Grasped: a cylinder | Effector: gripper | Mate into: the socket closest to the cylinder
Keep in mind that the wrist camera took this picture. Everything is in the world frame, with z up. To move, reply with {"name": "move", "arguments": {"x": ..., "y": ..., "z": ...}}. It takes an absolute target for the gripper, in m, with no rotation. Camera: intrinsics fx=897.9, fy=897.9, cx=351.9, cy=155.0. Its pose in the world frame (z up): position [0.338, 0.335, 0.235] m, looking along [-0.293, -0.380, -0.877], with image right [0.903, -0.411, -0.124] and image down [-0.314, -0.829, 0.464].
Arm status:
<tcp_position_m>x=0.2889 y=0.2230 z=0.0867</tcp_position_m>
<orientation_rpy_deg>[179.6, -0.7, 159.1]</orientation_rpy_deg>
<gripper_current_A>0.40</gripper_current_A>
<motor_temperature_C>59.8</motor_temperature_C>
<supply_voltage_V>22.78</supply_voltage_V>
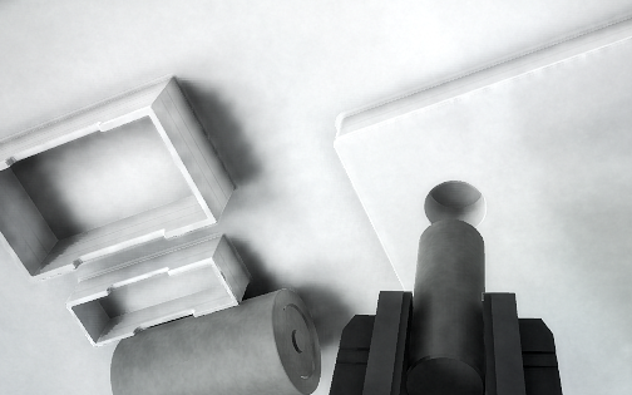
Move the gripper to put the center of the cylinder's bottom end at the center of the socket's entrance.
{"name": "move", "arguments": {"x": 0.2863, "y": 0.2161, "z": 0.0562}}
